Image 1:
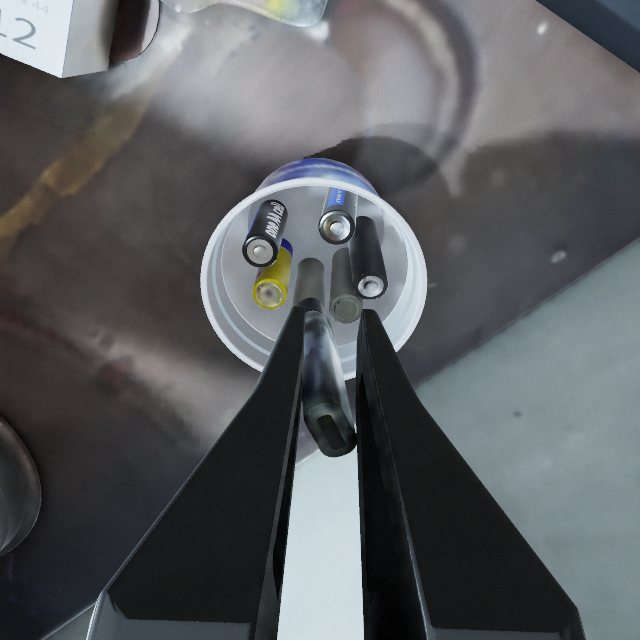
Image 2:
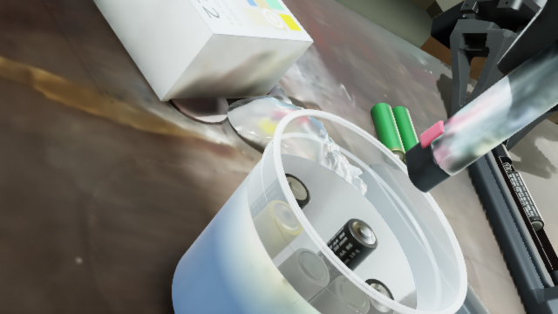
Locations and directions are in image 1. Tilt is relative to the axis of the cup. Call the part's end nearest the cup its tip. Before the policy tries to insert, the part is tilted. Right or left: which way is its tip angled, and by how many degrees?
Left, 5 degrees

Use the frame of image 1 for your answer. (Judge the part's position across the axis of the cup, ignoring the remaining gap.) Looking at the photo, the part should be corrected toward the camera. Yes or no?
Yes
